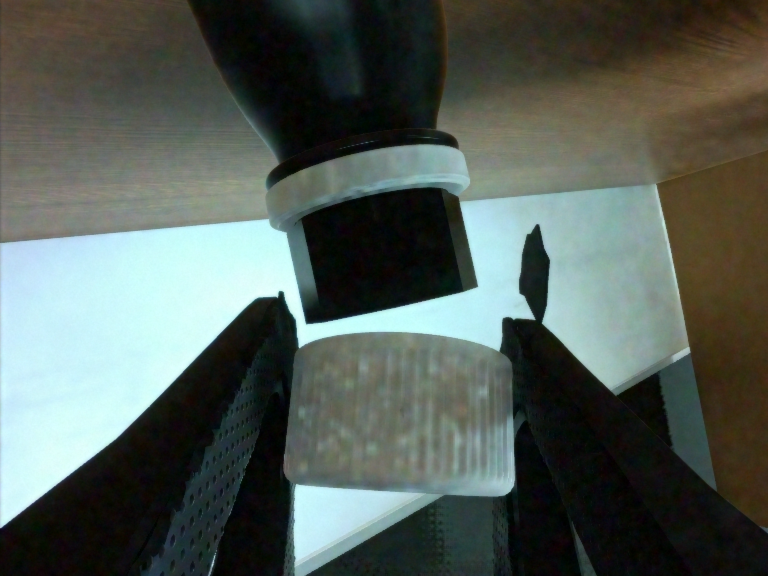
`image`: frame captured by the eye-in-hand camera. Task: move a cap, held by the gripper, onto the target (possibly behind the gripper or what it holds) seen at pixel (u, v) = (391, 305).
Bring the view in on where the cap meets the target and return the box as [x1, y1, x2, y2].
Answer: [240, 170, 550, 480]
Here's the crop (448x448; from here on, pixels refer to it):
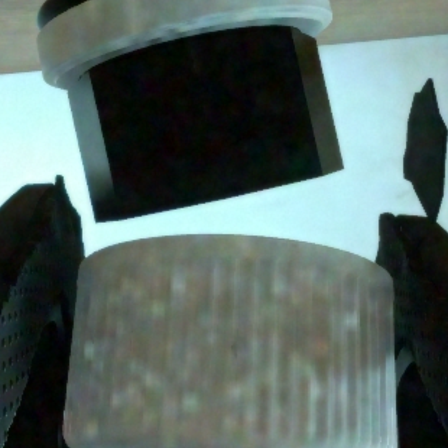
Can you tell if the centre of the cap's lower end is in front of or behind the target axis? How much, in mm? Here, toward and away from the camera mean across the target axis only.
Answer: Hard to tell from this view: probably between 10.0 mm in front and 13.0 mm behind. I'd look again from closer, or from another side.
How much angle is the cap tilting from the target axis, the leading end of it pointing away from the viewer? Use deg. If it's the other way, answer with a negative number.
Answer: 23.6
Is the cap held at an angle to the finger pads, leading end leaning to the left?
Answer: No
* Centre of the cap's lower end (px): (234, 282)
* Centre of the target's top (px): (219, 196)
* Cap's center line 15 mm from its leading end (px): (227, 443)
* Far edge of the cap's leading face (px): (228, 314)
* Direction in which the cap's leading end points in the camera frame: [0.05, -0.92, 0.40]
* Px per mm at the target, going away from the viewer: 0.3
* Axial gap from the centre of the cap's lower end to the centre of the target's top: 8.6 mm
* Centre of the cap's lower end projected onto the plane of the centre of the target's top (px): (215, 197)
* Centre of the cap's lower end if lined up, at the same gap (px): (237, 281)
